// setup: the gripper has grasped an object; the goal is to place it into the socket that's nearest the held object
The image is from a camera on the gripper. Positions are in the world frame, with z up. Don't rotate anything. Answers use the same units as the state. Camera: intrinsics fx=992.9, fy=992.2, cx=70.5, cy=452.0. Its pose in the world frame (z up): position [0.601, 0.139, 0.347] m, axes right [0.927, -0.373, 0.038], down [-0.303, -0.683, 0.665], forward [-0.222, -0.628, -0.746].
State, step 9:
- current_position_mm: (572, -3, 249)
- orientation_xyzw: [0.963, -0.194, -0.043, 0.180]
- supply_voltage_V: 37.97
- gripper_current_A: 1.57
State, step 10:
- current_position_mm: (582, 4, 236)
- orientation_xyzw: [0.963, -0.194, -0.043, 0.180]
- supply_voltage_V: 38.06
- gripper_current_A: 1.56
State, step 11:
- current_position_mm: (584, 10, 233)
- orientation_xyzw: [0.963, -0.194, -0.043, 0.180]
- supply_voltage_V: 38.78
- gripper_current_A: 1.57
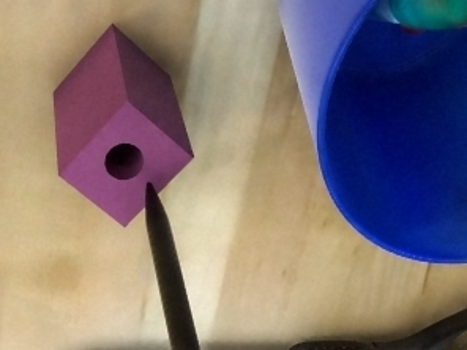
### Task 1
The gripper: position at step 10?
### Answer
(582, 4, 236)
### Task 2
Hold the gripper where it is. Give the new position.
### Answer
(584, 10, 233)
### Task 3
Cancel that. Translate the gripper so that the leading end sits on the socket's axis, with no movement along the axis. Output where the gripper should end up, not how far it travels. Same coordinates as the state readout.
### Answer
(580, 19, 233)
